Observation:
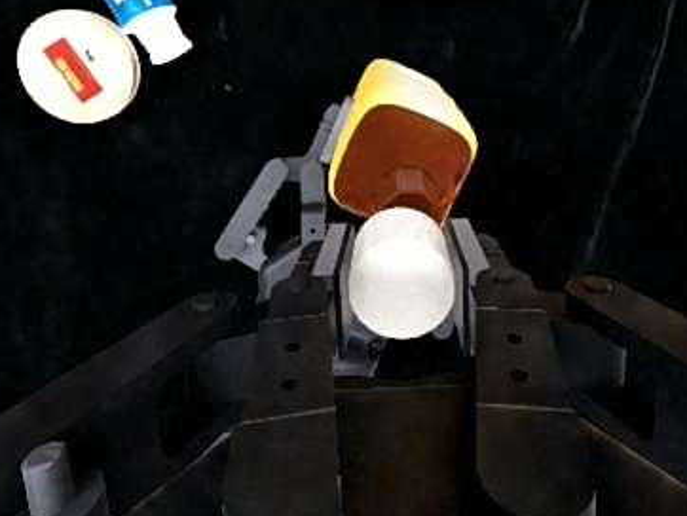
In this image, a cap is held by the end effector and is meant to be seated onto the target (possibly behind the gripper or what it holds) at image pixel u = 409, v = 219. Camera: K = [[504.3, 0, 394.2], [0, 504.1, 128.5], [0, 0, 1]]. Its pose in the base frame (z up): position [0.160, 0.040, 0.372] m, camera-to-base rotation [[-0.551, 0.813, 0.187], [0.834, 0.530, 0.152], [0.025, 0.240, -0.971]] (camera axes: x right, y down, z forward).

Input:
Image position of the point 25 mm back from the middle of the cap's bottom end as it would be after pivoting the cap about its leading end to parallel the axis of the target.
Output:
(403, 296)

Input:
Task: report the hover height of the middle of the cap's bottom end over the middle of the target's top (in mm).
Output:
15 mm

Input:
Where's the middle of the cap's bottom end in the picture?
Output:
(400, 251)

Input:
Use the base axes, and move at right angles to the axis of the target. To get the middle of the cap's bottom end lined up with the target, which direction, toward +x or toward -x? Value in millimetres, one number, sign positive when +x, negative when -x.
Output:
-6

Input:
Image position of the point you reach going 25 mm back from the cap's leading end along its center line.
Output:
(402, 290)

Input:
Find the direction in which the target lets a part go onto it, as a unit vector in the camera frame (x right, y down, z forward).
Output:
[-0.02, -0.24, 0.97]

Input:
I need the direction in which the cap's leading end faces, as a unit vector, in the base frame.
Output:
[0.05, 0.05, -1.00]

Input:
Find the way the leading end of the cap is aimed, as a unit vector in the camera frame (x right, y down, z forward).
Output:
[-0.01, -0.17, 0.99]

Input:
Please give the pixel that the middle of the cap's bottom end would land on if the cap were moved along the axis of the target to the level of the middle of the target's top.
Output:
(398, 231)

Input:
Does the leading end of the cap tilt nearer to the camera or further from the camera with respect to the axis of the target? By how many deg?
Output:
Further, 4 degrees

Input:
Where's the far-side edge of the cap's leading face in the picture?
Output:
(404, 294)

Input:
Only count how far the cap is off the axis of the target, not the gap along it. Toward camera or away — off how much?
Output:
4 mm away from the camera.

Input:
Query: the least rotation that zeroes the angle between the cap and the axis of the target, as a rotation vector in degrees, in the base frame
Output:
[-3, 3, 0]

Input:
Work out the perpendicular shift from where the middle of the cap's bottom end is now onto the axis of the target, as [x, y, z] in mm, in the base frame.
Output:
[-5.5, 0.8, 0.0]

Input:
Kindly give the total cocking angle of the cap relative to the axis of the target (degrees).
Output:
4 degrees
